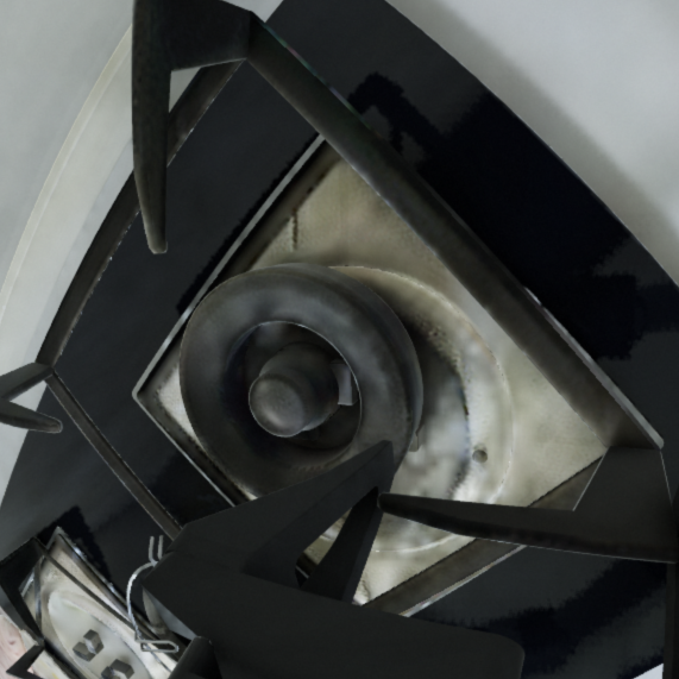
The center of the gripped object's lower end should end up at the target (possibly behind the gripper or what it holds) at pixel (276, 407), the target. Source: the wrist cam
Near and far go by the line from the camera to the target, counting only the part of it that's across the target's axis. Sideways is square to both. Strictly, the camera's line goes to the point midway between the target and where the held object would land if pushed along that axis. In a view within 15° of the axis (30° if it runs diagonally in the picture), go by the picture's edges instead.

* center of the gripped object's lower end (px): (261, 404)
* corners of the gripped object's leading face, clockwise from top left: (248, 6), (665, 454), (299, 664), (34, 364)
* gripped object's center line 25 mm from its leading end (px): (228, 429)
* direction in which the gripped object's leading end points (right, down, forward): [0.28, -0.30, 0.91]
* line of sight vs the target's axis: 36.8°
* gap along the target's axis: 26.3 mm
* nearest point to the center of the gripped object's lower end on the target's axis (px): (247, 430)
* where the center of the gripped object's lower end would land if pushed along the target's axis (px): (290, 382)

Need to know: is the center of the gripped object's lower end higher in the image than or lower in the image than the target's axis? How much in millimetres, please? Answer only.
4.8 mm higher

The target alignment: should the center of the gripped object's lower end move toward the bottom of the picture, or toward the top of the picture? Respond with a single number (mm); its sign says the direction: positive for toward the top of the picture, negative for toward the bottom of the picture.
-4.8

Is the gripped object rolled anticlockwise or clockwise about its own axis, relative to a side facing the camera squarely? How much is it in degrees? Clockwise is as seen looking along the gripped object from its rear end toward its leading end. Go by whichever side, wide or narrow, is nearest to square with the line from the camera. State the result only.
7.9° anticlockwise

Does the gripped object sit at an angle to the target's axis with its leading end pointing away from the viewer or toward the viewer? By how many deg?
1.7° toward

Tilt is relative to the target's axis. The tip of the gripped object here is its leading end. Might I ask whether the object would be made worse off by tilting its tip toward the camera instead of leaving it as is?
Yes

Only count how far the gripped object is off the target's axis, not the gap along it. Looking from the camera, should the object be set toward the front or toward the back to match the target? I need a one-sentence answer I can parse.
It should be set toward the back.

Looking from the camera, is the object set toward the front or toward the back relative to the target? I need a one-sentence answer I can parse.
It is set toward the front.
